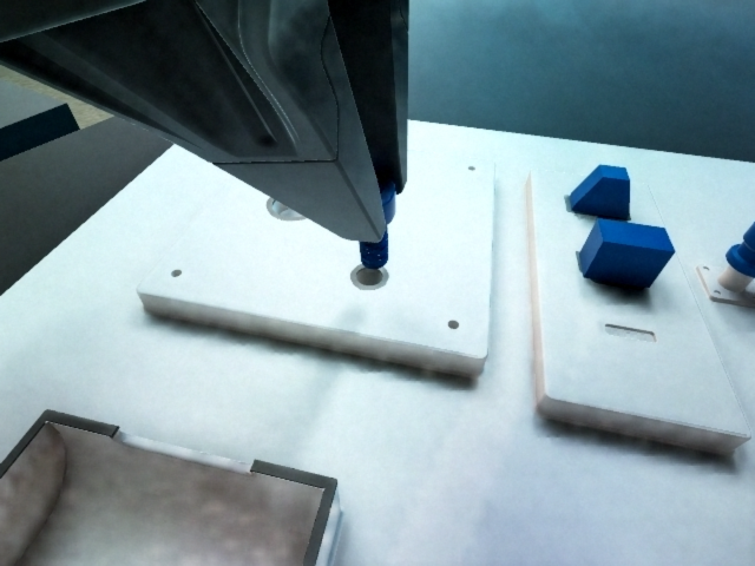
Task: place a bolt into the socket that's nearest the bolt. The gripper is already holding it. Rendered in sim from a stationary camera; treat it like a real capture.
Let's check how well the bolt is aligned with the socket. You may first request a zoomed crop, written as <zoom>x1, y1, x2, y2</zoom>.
<zoom>280, 210, 420, 350</zoom>
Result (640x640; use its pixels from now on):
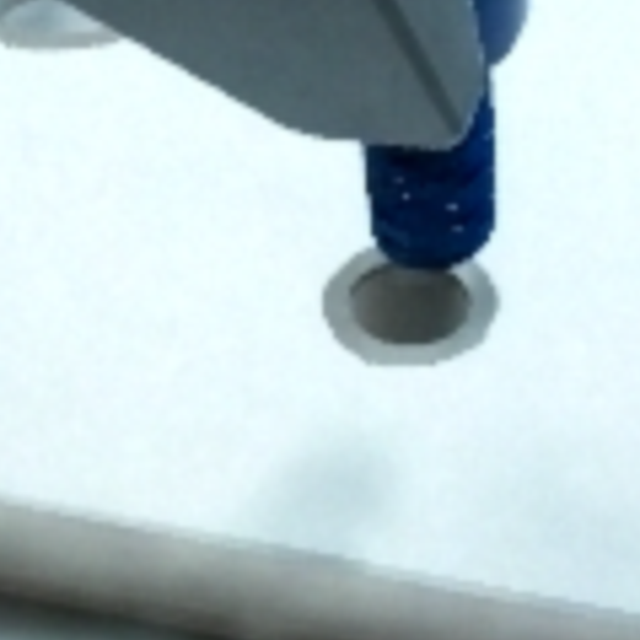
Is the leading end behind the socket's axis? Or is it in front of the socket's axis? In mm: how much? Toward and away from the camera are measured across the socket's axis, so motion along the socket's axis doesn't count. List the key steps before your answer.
Leading end at (433, 221), socket at (409, 301)
Gap along the axis ≈ 13.7 mm
Pushed straight in, it lands at (429, 365)
Its miss has a component of 62.7 px toward the viewer
Scale that way ≈ 10.16 px/mm
Offset = 62.7 / 10.16 = 6.2 mm
Answer: 6.2 mm in front
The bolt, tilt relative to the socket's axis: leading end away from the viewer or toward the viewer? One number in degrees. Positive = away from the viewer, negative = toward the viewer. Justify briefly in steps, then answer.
Leading end at (433, 221)
10 mm back along its center line: (425, 125)
If it were straight, that would be at (437, 100)
The difference has a component of 22.2 px toward the viewer
At about 10.58 px/mm, that's 22.2 / 10.58 = 2.1 mm
Its tail end leans asin(2.1 / 10) = 12° that way, so its leading end points away from the viewer
Answer: +12
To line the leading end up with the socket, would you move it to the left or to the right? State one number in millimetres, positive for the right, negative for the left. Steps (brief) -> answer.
Leading end at (433, 221), socket at (409, 301)
Gap along the axis ≈ 13.7 mm
Pushed straight in, it lands at (429, 365)
Its miss has a component of 21.2 px to the right
Scale that way ≈ 14.1 px/mm
Offset = 21.2 / 14.1 = 1.5 mm
Answer: -1.5
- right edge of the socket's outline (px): (471, 303)
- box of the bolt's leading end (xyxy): [370, 170, 496, 273]
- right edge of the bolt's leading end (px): (497, 220)
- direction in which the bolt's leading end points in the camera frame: [0.04, 0.53, 0.85]
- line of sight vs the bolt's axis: 35°
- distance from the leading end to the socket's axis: 6.3 mm
